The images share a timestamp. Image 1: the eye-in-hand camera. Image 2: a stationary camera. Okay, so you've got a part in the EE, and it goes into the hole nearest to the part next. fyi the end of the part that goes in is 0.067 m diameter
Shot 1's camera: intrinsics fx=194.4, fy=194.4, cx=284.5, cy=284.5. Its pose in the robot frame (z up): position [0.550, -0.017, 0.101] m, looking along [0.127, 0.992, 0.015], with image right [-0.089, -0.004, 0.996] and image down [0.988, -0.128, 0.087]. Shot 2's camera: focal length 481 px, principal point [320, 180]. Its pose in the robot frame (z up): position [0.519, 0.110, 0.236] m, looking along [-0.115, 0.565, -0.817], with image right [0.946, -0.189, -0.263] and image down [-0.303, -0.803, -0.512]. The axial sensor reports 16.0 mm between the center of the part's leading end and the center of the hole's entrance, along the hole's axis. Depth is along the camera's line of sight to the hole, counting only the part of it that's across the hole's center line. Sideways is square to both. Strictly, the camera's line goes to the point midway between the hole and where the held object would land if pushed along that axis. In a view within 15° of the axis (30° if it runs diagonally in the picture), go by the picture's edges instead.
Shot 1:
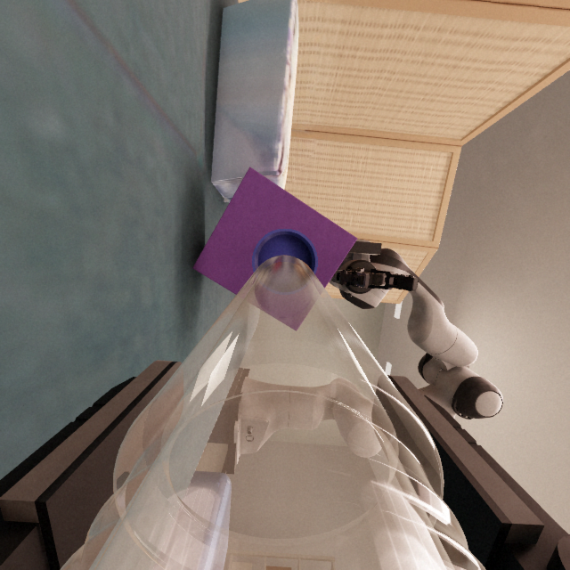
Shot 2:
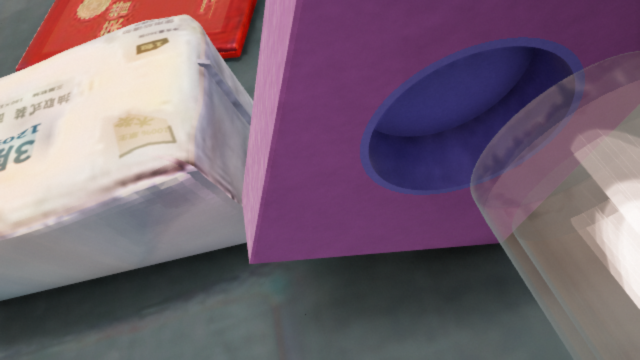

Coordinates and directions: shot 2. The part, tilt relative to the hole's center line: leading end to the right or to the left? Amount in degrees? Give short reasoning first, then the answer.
Leading end at [570, 141]
20 mm back along its center line: [614, 192]
If it were straight, that would be at [604, 195]
The difference has a component of 10.2 px to the right
At about 4.03 px/mm, that's 10.2 / 4.03 = 2.5 mm
Its tail end leans asin(2.5 / 20) = 7° that way, so its leading end points to the left
So: Left, 7°
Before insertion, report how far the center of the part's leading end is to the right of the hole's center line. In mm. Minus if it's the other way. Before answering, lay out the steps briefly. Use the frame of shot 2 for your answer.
Leading end at [570, 141], hole at [469, 130]
Gap along the axis ≈ 16.0 mm
Pushed straight in, it lands at [546, 103]
Its miss has a component of 79.9 px to the right
Scale that way ≈ 3.31 px/mm
Offset = 79.9 / 3.31 = 24.1 mm
So: +24.1
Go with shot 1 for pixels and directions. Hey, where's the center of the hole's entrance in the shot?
[284, 262]
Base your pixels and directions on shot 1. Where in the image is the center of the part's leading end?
[284, 286]
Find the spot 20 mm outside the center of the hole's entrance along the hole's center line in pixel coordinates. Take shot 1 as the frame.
[285, 262]
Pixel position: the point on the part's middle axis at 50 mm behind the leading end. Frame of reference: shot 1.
[283, 302]
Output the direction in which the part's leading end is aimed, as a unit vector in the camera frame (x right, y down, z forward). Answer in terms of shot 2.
[-0.31, -0.75, 0.58]
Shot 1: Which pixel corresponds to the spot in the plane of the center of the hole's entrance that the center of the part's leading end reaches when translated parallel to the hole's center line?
[284, 284]
